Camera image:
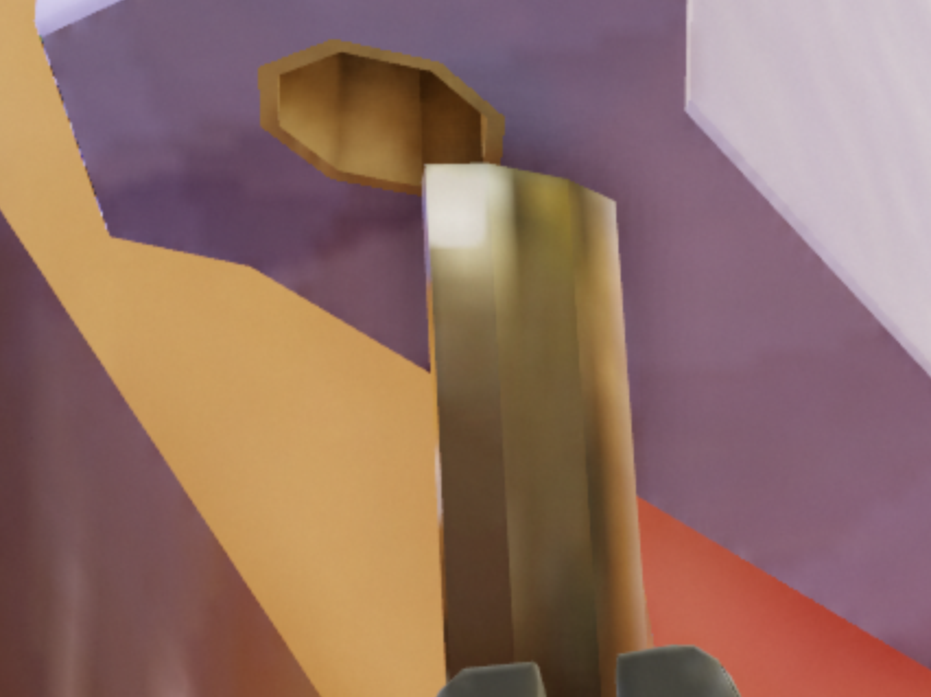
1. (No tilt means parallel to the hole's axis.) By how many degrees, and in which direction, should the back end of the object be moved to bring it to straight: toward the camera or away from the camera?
18.4°, toward the camera
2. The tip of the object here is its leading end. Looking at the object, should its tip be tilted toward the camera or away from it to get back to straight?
away
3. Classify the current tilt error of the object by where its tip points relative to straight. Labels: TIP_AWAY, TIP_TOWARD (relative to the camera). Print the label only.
TIP_TOWARD
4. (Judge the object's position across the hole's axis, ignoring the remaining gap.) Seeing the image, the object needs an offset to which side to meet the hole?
The left
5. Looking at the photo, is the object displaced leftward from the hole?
No
